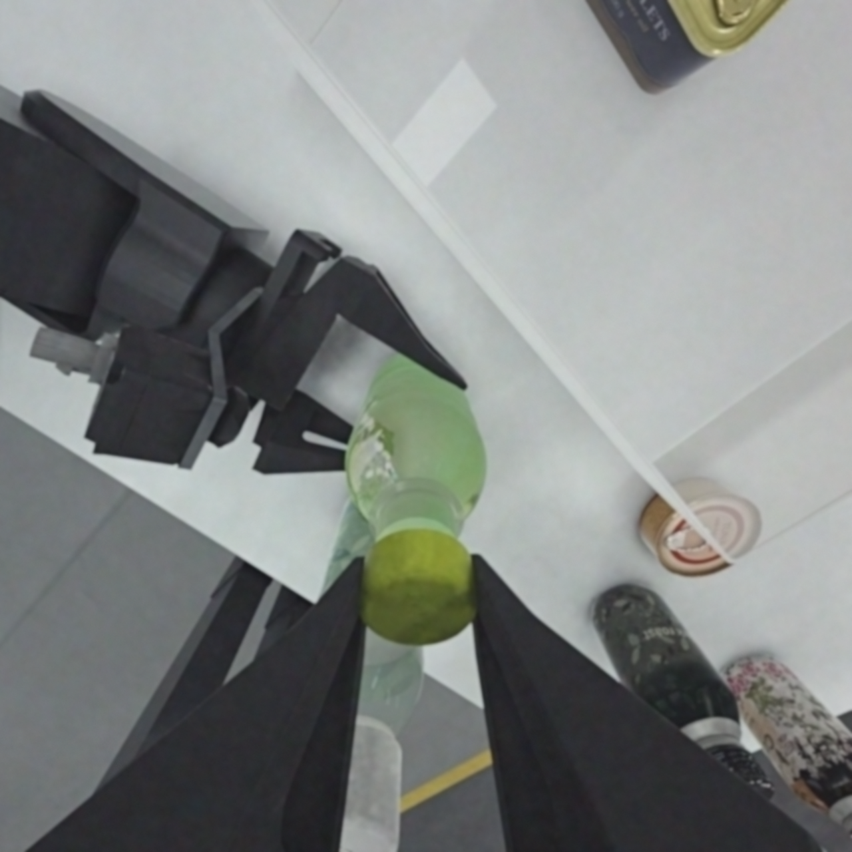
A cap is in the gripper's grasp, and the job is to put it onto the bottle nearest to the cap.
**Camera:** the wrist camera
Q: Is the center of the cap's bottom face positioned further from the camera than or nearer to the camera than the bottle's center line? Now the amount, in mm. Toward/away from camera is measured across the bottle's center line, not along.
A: nearer, 2 mm
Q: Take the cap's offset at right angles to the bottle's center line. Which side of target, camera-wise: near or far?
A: Near.
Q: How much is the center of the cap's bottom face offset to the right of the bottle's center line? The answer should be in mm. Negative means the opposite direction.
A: 0
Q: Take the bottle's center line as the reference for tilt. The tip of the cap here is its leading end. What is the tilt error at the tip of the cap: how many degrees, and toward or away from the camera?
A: 6° toward the camera
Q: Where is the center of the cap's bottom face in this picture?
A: [418, 568]
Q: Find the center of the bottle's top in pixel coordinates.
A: [416, 552]
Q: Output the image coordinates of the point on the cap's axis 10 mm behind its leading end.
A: [418, 600]
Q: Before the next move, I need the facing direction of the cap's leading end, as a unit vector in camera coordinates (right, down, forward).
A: [-0.02, -0.49, 0.87]
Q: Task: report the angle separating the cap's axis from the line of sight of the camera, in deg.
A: 50 degrees
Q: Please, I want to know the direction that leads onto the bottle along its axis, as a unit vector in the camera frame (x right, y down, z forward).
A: [-0.03, -0.39, 0.92]
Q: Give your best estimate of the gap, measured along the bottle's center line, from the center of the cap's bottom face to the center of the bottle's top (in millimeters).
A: 8 mm
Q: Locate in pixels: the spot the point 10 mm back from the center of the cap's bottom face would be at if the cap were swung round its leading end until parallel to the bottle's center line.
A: [418, 597]
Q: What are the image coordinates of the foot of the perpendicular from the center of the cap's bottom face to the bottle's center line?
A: [417, 573]
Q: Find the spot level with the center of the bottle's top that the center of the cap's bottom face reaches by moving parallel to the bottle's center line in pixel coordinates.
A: [417, 548]
